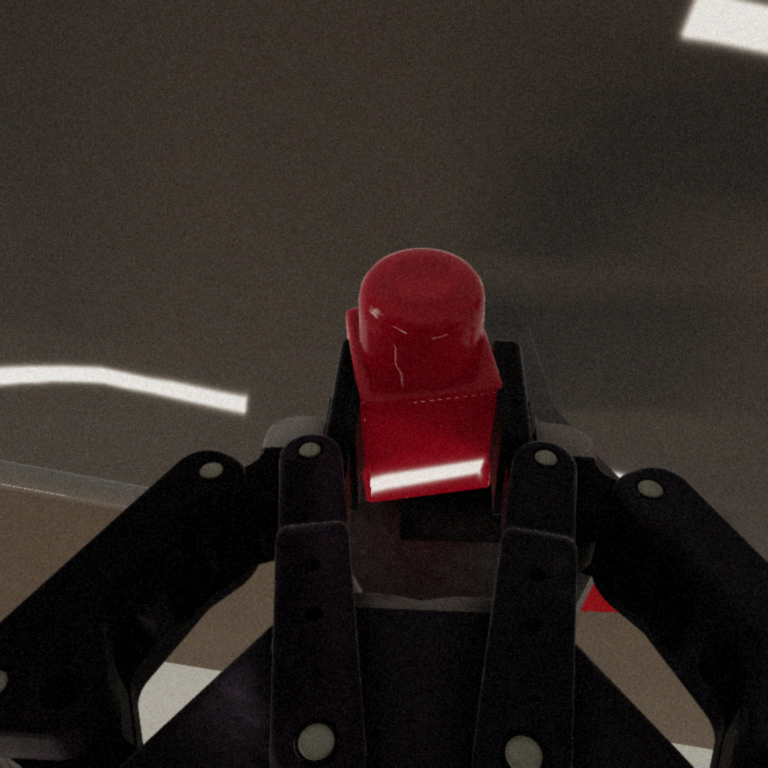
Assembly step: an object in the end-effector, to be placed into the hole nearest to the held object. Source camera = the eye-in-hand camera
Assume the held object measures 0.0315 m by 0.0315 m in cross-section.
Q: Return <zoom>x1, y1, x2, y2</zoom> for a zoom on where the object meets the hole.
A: <zoom>230, 130, 610, 510</zoom>
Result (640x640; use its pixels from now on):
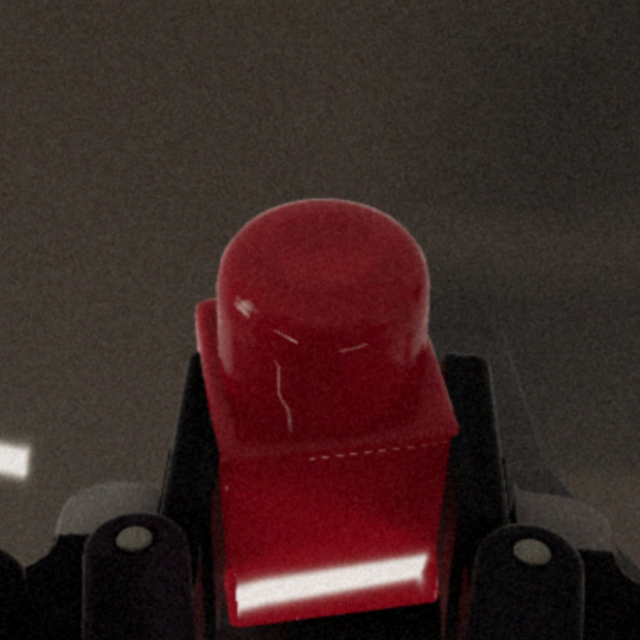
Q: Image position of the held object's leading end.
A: (318, 531)
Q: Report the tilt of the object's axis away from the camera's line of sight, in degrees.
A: 37
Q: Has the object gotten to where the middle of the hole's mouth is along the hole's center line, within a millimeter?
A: no
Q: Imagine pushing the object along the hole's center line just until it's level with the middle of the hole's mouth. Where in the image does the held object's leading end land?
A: (316, 585)
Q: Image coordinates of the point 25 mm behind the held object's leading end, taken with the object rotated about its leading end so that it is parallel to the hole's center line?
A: (321, 424)
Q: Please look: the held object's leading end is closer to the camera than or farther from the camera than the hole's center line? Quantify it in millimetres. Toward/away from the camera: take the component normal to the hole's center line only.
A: 1.4 mm farther
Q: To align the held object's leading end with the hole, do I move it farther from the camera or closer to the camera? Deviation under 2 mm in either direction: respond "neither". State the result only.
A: neither
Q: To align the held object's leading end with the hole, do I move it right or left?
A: right
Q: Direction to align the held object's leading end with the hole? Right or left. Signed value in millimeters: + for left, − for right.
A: -13.0
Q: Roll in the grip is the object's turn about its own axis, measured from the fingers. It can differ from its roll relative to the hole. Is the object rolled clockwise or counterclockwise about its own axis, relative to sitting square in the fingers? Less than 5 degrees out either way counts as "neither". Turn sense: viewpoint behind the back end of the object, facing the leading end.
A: counterclockwise
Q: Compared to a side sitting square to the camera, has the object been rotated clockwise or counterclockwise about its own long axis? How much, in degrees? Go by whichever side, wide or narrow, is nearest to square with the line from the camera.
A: 10 degrees counterclockwise
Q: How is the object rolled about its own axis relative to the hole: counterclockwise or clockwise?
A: counterclockwise
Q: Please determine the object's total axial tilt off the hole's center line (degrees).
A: 0
